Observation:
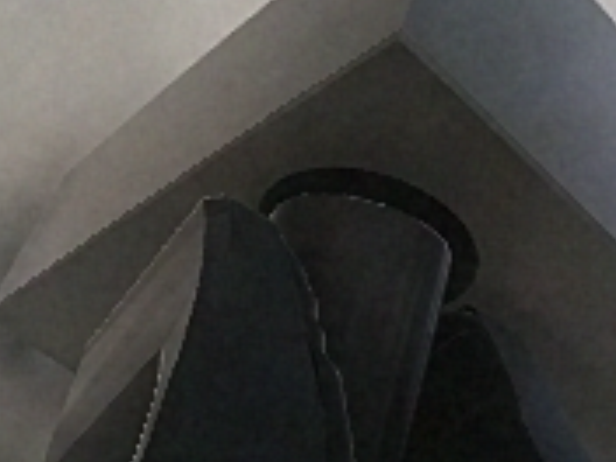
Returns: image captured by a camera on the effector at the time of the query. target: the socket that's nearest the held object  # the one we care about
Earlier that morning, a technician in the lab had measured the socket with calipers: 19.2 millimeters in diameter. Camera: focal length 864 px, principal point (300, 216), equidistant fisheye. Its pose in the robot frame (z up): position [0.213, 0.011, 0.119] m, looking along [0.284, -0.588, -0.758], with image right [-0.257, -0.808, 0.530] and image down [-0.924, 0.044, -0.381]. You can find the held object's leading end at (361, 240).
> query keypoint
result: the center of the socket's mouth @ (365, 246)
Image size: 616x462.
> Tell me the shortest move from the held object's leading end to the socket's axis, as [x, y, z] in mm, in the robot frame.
[-1.6, -2.1, -4.2]

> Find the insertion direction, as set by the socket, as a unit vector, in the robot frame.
[0.79, -0.61, 0.00]

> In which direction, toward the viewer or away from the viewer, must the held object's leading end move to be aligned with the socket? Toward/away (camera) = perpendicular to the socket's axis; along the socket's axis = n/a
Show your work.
Leading end at (361, 240), socket at (365, 246)
Gap along the axis ≈ 3.1 mm
Pushed straight in, it lands at (370, 210)
Its miss has a component of 35.6 px toward the viewer
Scale that way ≈ 7.26 px/mm
Offset = 35.6 / 7.26 = 4.9 mm
So: away

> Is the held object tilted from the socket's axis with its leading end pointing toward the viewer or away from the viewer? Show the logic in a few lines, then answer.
If it were straight, the held object would be seen about 54° from end-on
It's seen about 66° from end-on
Its back end leans 66 - 54 = 12° away from the viewer, so its leading end points toward the viewer
So: toward

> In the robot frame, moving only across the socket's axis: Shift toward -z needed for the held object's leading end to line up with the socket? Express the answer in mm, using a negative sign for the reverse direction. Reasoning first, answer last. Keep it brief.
Move to the right ≈ 0.5 mm, along [-0.55, -0.71, 0.45]
Move away from the viewer ≈ 4.9 mm, along [-0.27, -0.35, -0.89]
z: 0.5 × 0.45 + 4.9 × -0.89 = -4.1 mm
So: 4.1

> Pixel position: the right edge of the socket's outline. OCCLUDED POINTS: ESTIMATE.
(474, 280)

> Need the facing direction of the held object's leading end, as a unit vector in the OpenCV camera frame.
[0.27, -0.87, 0.42]

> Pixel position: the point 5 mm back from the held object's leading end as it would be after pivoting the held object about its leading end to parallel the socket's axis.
(344, 292)

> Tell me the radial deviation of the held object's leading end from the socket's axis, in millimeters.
4.9
